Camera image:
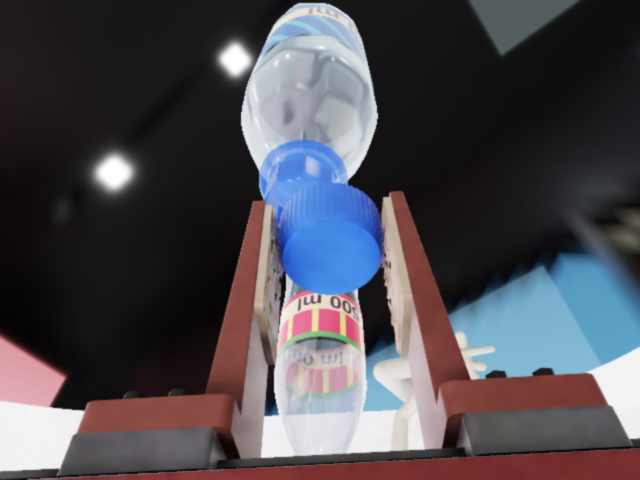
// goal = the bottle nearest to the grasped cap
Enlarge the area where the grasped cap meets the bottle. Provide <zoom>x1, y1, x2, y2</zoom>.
<zoom>200, 70, 420, 290</zoom>
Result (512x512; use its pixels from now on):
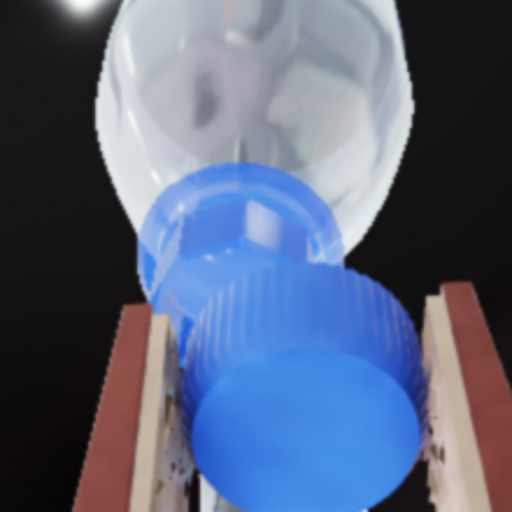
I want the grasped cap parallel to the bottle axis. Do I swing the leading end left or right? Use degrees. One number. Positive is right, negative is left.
1
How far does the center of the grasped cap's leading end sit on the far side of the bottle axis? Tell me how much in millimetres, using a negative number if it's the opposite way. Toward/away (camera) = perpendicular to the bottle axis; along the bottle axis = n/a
-2.6
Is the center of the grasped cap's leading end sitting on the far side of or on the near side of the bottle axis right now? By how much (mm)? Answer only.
Near side, 2.6 mm
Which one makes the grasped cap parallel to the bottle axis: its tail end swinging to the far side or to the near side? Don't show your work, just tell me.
Near side
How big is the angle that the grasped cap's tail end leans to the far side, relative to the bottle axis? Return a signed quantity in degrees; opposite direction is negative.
3
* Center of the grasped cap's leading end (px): [302, 362]
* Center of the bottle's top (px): [235, 316]
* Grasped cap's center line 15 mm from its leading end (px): [305, 436]
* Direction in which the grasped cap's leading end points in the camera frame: [-0.01, -0.61, 0.79]
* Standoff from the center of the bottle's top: 15.5 mm
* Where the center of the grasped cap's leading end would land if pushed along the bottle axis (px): [302, 303]
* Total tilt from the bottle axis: 4 degrees
